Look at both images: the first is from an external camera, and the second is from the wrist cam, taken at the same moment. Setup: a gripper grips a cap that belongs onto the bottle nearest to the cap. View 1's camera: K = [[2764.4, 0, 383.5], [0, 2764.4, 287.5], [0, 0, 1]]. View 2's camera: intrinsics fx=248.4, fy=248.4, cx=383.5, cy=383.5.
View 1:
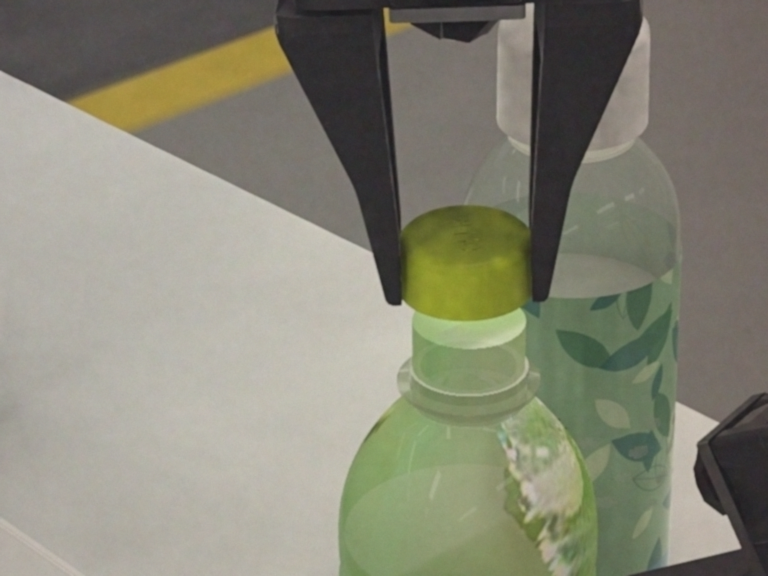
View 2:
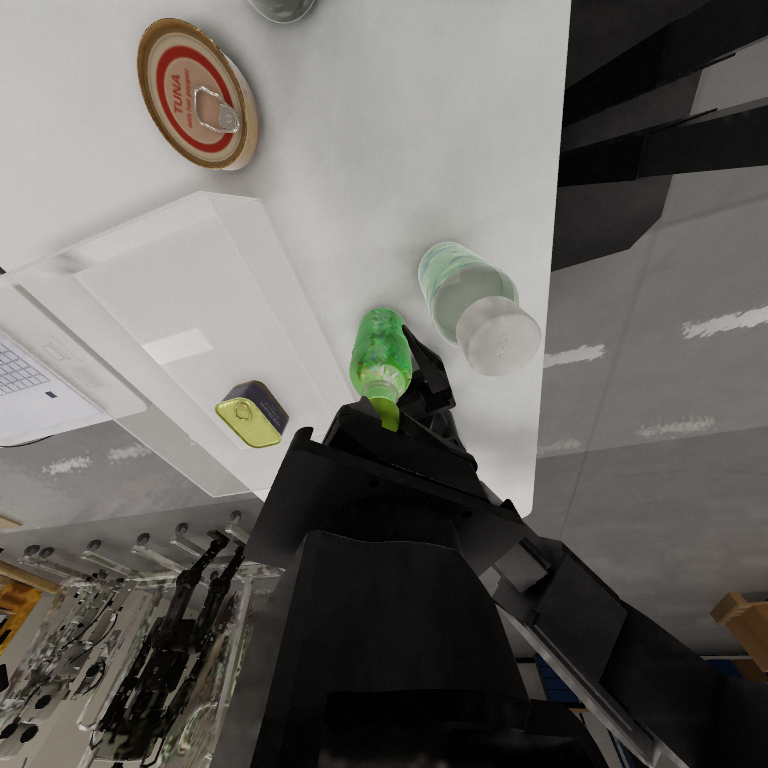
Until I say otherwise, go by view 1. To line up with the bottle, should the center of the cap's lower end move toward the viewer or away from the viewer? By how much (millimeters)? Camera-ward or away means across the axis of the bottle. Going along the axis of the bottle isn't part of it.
2 mm toward
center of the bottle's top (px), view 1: (468, 319)
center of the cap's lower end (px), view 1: (466, 287)
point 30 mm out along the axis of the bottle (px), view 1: (468, 201)
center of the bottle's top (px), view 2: (379, 408)
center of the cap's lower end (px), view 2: (379, 412)
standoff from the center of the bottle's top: 7 mm
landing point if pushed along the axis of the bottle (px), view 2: (379, 406)
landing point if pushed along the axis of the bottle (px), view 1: (466, 315)
